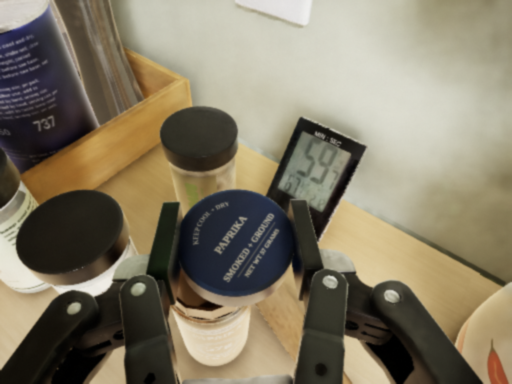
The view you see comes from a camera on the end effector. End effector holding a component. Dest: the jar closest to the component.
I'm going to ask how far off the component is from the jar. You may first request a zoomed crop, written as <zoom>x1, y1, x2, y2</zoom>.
<zoom>120, 124, 380, 384</zoom>
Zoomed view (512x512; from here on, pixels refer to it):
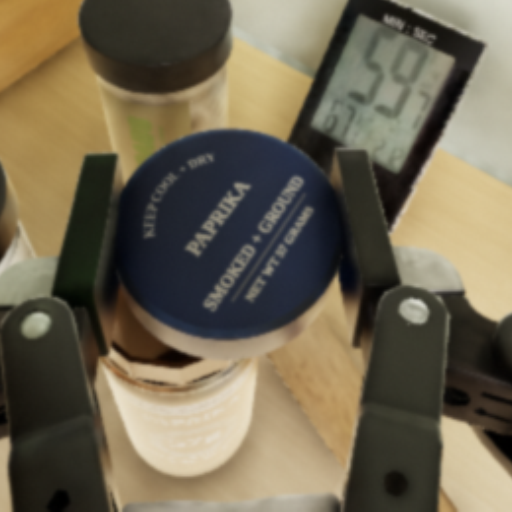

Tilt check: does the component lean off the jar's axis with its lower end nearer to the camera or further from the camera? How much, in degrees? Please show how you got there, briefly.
If it were straight, the component would be seen about 29° from end-on
It's seen about 25° from end-on
Its tail end leans 29 - 25 = 4° nearer to the camera, so its lower end points further from the camera
Answer: Further, 4°

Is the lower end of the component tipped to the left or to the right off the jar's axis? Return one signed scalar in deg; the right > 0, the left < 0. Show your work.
Lower end at [228, 249]
10 mm back along its center line: [228, 229]
If it were straight, that would be at [228, 226]
The difference has a component of 0.5 px to the left
At about 4.64 px/mm, that's 0.5 / 4.64 = 0.1 mm
Its tail end leans asin(0.1 / 10) = 1° that way, so its lower end points to the right
Answer: 1

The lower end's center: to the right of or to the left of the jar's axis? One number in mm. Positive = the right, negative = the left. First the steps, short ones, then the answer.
Lower end at [228, 249], jar at [174, 278]
Gap along the axis ≈ 13.2 mm
Pushed straight on, it lands at [228, 276]
Its miss has a component of 54.2 px to the right
Scale that way ≈ 4.15 px/mm
Offset = 54.2 / 4.15 = 13.1 mm
Answer: 13.1
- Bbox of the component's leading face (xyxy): [117, 156, 337, 360]
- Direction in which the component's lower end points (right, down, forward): [-0.04, 0.57, 0.82]
